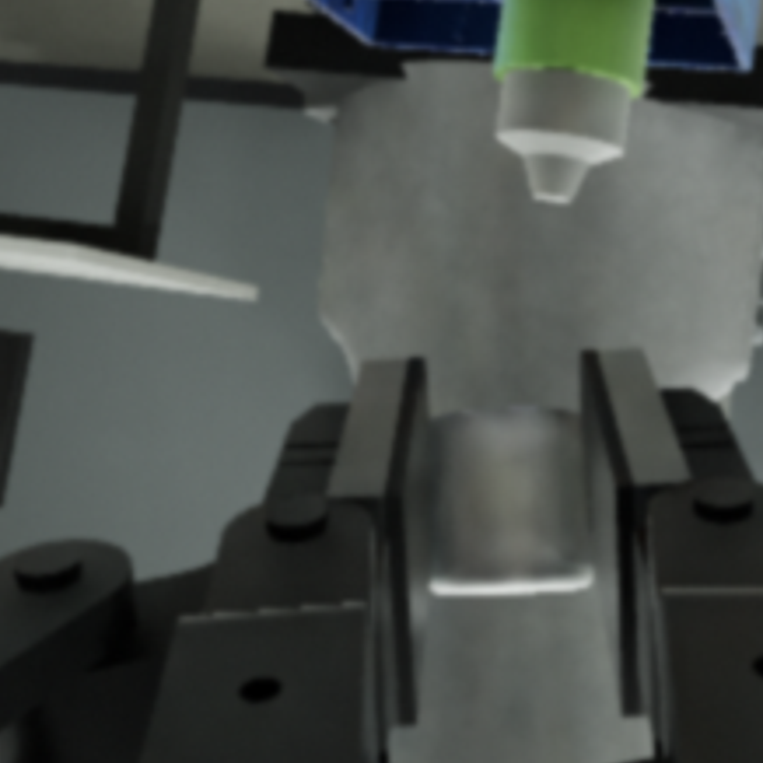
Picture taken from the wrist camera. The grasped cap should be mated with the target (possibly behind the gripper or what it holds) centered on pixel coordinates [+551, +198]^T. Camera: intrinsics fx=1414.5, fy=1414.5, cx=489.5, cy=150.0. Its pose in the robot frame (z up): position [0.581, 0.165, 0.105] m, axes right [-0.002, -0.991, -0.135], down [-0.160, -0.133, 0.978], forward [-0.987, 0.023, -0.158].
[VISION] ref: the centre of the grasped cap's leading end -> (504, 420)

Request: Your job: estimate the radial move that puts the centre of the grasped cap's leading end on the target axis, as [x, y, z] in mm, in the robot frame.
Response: [-2.4, -2.2, 0.0]
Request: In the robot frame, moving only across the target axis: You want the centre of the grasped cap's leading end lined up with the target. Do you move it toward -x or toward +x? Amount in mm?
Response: Unclear from this view: somewhere between 6.0 mm -x and 8.0 mm +x. I'd look again from closer, or from another side.
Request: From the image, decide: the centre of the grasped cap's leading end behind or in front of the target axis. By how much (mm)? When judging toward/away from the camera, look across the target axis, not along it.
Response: Can't tell exactly from this view: probably between 7.0 mm in front and 6.0 mm behind. A closer look or another angle would help.
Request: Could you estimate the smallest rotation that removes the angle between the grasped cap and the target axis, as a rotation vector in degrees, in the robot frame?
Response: [-10, -10, 0]
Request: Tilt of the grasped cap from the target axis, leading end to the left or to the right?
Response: Left
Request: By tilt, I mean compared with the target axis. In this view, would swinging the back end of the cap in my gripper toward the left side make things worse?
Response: No
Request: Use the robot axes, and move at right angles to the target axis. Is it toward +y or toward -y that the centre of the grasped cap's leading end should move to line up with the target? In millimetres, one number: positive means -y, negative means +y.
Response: 2.2
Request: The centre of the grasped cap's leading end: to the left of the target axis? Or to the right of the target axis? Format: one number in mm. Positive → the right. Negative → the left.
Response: -2.1
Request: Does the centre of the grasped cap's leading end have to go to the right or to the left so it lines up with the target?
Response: Right
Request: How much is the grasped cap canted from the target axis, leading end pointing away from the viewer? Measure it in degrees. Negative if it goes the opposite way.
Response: 10
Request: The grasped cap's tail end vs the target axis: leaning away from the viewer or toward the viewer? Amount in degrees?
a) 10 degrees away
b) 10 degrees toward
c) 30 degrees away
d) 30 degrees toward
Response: b
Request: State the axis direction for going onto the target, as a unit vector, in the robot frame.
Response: [0.00, 0.00, -1.00]
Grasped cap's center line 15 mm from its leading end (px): (509, 558)
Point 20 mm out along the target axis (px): (529, 369)
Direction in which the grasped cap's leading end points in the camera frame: [-0.04, -0.94, 0.33]
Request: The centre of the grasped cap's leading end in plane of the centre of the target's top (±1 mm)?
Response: No
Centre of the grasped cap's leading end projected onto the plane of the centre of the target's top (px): (534, 193)
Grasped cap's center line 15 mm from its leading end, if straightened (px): (486, 556)
